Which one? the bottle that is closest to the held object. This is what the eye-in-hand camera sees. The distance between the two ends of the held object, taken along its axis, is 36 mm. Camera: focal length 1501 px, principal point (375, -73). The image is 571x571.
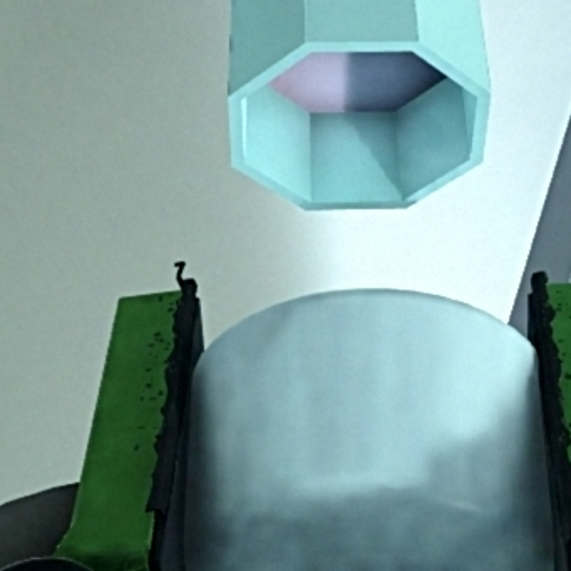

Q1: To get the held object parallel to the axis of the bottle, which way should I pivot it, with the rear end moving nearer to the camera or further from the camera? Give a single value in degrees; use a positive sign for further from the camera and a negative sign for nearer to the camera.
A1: -1
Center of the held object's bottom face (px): (369, 382)
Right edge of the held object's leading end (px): (547, 378)
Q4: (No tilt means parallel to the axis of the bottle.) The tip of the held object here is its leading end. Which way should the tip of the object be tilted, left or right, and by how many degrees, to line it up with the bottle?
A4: Left, 2 degrees
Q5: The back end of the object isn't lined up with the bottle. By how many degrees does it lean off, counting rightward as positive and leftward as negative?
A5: -2°
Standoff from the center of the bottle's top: 24 mm
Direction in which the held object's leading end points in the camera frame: [-0.01, -0.68, 0.74]
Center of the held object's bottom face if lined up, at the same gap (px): (369, 331)
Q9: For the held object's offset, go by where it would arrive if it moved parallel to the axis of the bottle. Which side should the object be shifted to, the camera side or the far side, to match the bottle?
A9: The camera side, 9 mm.
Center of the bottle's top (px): (359, 130)
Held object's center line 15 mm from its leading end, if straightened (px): (376, 530)
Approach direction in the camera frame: [-0.05, -0.67, 0.74]
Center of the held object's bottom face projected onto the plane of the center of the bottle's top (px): (360, 182)
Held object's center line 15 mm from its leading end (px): (370, 531)
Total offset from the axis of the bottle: 9 mm
